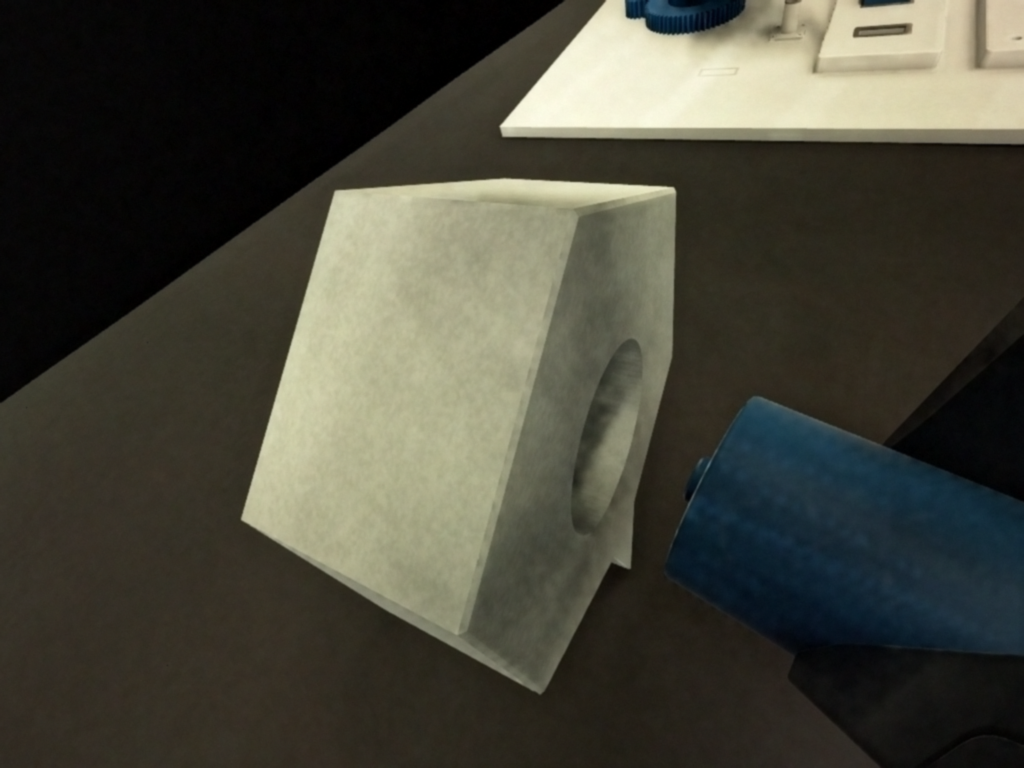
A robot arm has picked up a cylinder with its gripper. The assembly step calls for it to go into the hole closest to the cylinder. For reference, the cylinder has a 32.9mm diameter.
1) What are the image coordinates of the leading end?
(693, 477)
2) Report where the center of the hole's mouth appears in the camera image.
(611, 437)
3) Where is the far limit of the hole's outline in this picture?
(630, 444)
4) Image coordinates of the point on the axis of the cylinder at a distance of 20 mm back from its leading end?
(821, 541)
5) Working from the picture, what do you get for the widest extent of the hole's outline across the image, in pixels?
203
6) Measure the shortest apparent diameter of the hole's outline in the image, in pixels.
50
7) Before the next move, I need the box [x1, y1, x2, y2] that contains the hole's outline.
[571, 338, 642, 535]
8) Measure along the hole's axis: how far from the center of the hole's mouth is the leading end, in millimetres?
13.8 mm
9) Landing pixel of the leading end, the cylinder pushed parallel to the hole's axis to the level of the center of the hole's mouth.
(614, 453)
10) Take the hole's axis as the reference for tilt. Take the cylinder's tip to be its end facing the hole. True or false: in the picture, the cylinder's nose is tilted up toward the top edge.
True
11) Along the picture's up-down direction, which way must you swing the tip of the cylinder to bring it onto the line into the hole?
Downward
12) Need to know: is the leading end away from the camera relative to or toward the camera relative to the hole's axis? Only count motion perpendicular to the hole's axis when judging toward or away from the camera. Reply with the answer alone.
Away
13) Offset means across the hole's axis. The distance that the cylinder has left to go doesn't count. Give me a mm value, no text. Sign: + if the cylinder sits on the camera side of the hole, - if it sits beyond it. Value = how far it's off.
-5.3
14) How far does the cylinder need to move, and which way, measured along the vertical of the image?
2.6 mm toward the top
